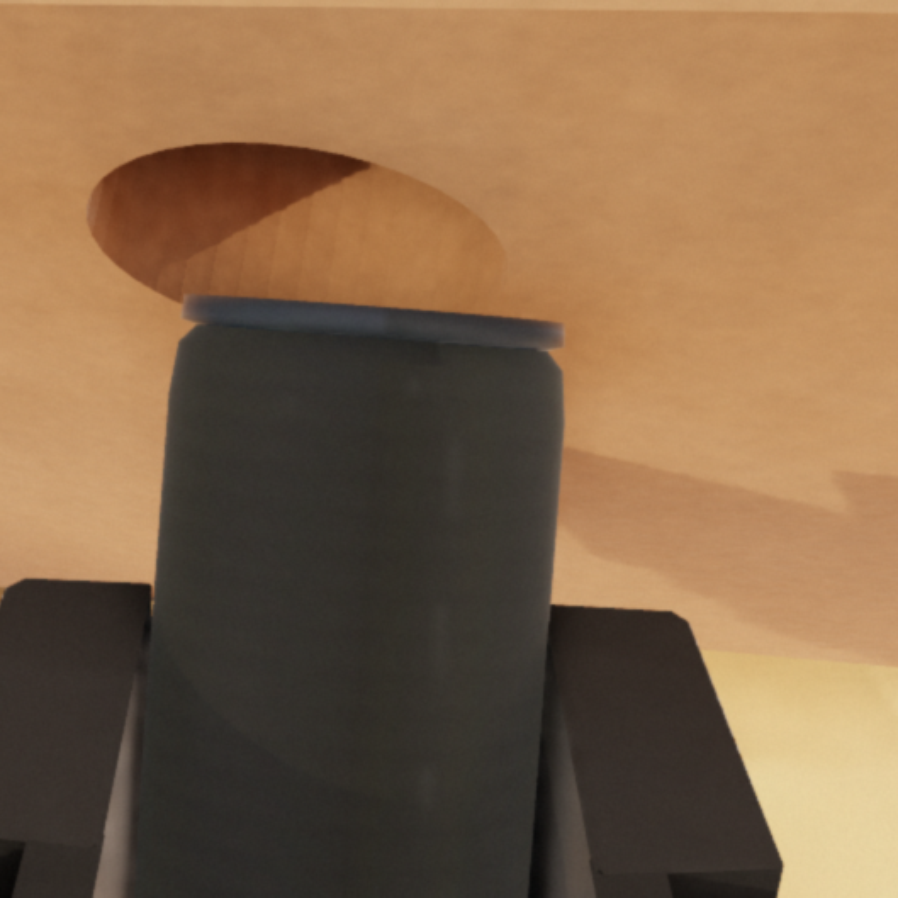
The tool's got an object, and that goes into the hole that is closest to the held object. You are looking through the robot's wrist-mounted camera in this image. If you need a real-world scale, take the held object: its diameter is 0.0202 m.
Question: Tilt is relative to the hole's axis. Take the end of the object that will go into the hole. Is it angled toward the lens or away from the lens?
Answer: Toward the lens

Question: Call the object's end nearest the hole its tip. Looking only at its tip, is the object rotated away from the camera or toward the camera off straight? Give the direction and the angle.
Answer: Toward the camera, 23°

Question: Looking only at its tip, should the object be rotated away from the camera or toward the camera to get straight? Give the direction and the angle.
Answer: Away from the camera, 23°

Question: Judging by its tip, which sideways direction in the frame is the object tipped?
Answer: Left

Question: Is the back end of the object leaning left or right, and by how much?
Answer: Right, 4°

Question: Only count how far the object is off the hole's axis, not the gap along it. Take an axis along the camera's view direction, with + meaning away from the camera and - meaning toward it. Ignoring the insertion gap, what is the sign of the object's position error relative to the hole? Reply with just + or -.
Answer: -

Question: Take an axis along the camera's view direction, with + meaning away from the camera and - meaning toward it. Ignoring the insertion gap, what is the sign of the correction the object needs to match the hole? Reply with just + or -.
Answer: +

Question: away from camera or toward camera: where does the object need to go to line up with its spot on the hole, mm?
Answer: away from camera, 5.3 mm

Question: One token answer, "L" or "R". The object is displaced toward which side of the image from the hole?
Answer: R

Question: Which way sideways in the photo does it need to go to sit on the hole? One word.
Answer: left

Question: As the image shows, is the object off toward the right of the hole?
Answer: Yes
